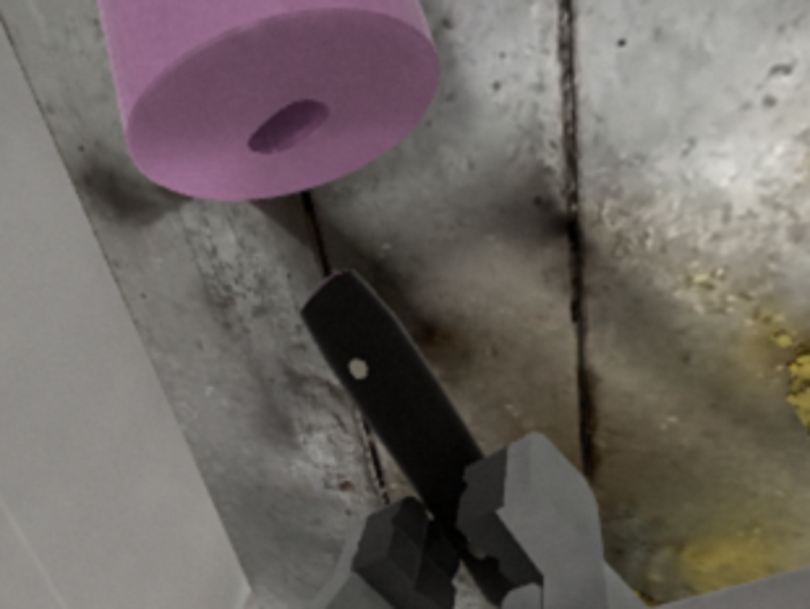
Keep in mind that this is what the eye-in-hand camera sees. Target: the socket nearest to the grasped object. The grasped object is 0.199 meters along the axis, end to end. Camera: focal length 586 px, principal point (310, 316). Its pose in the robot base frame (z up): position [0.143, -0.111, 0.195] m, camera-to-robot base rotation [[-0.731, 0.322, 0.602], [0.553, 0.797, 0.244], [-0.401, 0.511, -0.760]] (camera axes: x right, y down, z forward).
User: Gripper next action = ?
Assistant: Tilt the grasped object's tail end 17° left, pivoting on its leading end. Move the grasped object 1 mm right. Then guide it straight in.
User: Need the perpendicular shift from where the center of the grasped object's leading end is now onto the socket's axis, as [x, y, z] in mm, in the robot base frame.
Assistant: [-1.4, 0.2, -0.3]
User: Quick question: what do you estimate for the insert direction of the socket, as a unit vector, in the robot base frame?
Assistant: [0.00, -0.84, -0.54]
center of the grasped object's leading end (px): (323, 284)
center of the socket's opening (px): (287, 128)
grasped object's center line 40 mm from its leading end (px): (428, 447)
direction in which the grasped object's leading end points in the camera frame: [-0.53, -0.83, 0.19]
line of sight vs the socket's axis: 60°
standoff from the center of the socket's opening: 37 mm
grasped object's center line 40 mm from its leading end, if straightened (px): (373, 471)
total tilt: 17°
